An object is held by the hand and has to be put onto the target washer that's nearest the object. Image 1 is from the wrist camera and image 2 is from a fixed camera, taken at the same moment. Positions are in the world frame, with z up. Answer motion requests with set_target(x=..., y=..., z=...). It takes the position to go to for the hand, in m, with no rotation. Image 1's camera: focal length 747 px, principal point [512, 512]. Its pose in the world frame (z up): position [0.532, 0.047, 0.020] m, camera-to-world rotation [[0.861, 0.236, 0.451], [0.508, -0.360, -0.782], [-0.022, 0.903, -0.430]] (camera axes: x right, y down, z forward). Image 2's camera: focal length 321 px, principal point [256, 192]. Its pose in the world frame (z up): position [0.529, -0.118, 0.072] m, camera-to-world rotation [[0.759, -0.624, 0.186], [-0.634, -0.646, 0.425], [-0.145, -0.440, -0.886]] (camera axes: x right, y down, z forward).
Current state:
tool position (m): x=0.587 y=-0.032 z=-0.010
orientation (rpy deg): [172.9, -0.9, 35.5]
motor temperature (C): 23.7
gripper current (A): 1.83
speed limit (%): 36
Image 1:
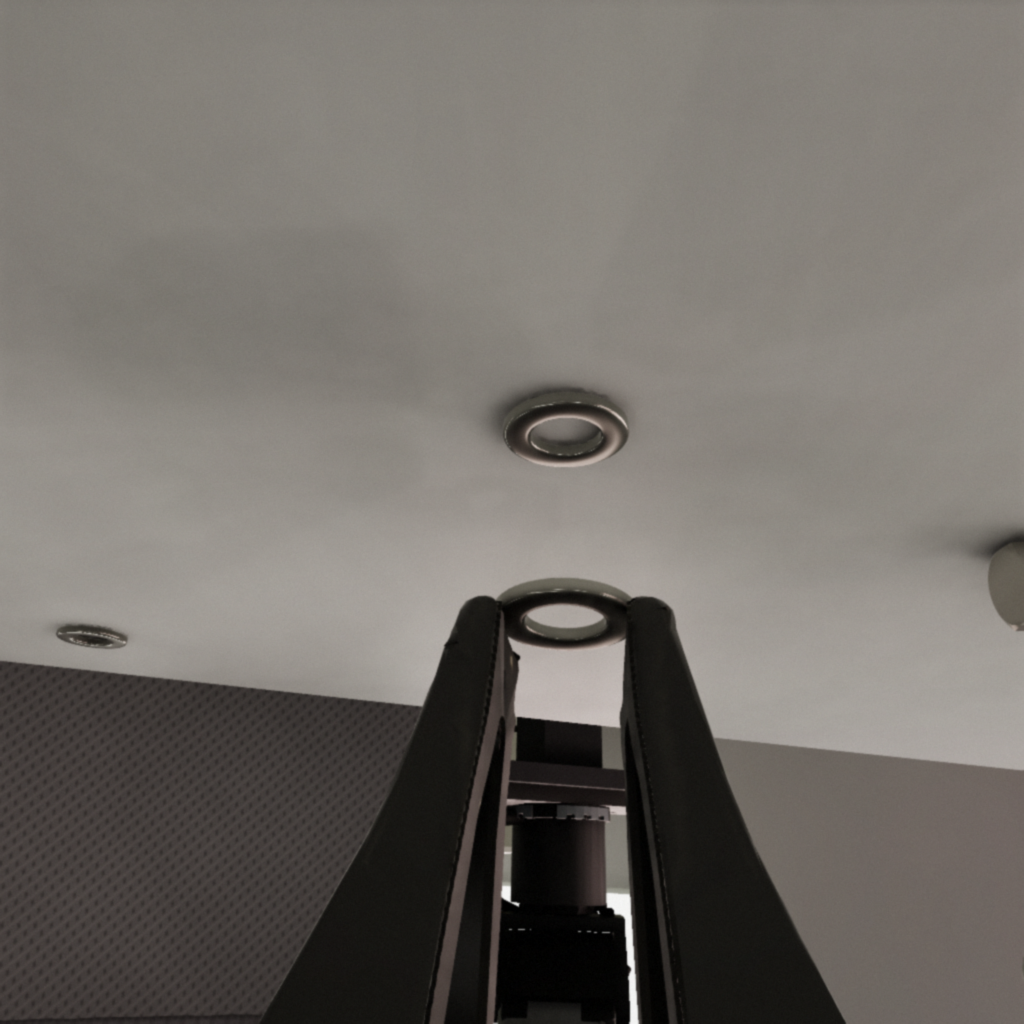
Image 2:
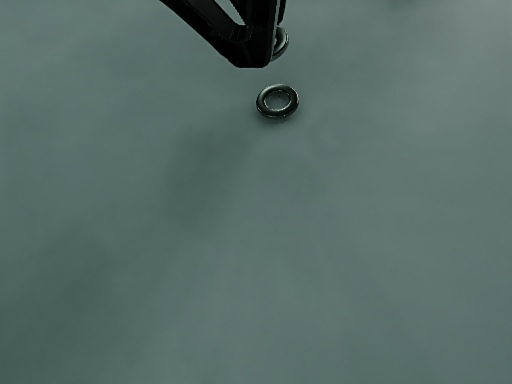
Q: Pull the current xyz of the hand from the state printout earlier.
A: x=0.587 y=-0.032 z=-0.010

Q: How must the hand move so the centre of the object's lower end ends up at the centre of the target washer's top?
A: set_target(x=0.589, y=-0.034, z=-0.039)

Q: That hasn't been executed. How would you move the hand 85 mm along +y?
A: set_target(x=0.587, y=0.053, z=-0.010)

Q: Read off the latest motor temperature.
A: 23.7 C
